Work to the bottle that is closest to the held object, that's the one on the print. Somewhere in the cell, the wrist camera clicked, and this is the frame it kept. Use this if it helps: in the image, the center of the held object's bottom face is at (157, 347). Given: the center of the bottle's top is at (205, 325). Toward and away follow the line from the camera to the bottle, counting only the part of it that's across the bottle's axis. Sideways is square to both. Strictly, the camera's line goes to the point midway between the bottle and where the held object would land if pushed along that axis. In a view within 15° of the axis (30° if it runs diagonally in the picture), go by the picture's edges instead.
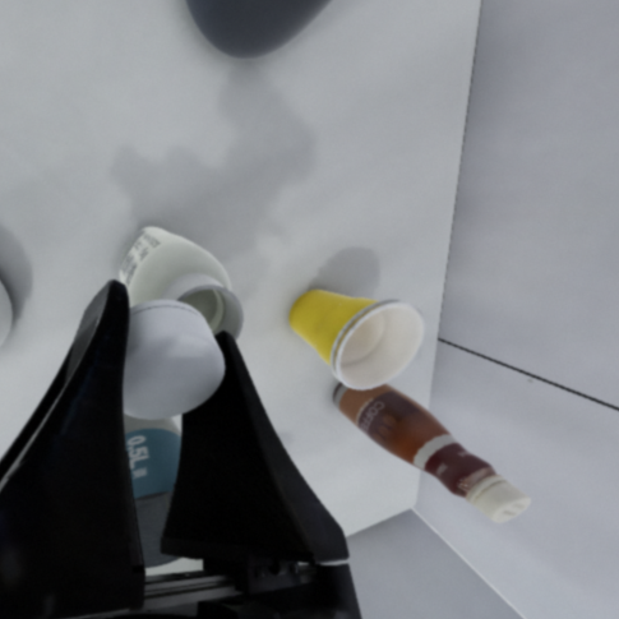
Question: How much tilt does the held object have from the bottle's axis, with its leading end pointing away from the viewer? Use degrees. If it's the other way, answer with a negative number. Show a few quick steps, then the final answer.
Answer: Leading end at (157, 347)
10 mm back along its center line: (162, 366)
If it were straight, that would be at (162, 360)
The difference has a component of 6.0 px away from the viewer
At about 2.65 px/mm, that's 6.0 / 2.65 = 2.3 mm
Its rear end leans asin(2.3 / 10) = 13° that way, so its leading end points toward the viewer
=> -13

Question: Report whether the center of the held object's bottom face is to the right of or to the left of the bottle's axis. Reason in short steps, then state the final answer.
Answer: Leading end at (157, 347), bottle at (205, 325)
Gap along the axis ≈ 14.5 mm
Pushed straight on, it lands at (151, 331)
Its miss has a component of 49.5 px to the left
Scale that way ≈ 2.48 px/mm
Offset = 49.5 / 2.48 = 20.0 mm
=> Left
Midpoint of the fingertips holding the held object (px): (164, 325)
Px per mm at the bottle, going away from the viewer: 2.2
